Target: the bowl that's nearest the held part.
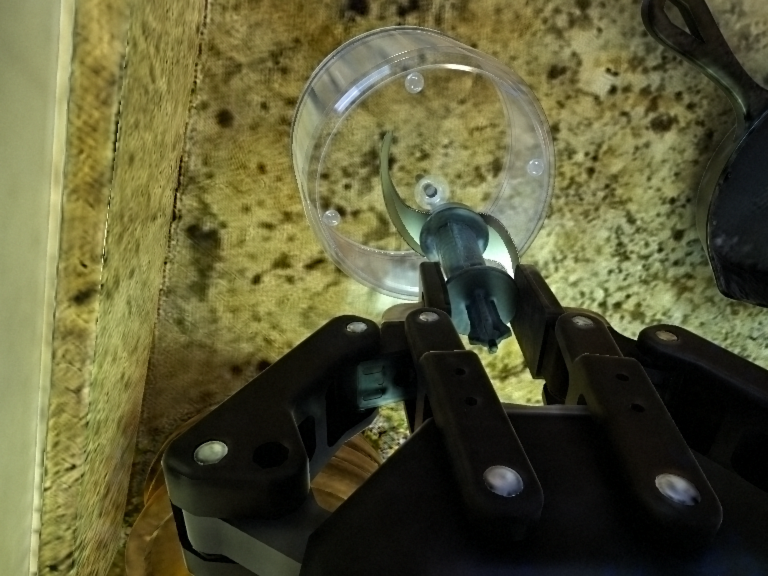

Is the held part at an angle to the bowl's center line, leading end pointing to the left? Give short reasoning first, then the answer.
Leading end at [450, 229]
50 mm back along its center line: [472, 293]
If it were straight, that would be at [482, 277]
The difference has a component of 8.1 px to the left
At about 2.89 px/mm, that's 8.1 / 2.89 = 2.8 mm
Its tail end leans asin(2.8 / 50) = 3° that way, so its leading end points to the right
Answer: no

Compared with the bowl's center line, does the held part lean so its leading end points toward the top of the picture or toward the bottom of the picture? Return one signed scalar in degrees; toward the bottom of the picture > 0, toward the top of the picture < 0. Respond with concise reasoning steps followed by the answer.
Leading end at [450, 229]
50 mm back along its center line: [472, 293]
If it were straight, that would be at [482, 277]
The difference has a component of 16.8 px toward the bottom of the picture
At about 2.67 px/mm, that's 16.8 / 2.67 = 6.3 mm
Its tail end leans asin(6.3 / 50) = 7° that way, so its leading end points toward the top of the picture
Answer: -7

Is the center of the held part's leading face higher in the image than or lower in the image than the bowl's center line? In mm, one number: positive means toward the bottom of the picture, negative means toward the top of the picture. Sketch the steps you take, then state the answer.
Leading end at [450, 229], bowl at [436, 192]
Gap along the axis ≈ 6.1 mm
Pushed straight on, it lands at [448, 224]
Its miss has a component of 32.6 px toward the bottom of the picture
Scale that way ≈ 2.25 px/mm
Offset = 32.6 / 2.25 = 14.5 mm
Answer: +14.5

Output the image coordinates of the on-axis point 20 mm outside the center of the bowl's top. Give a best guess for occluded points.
[445, 205]
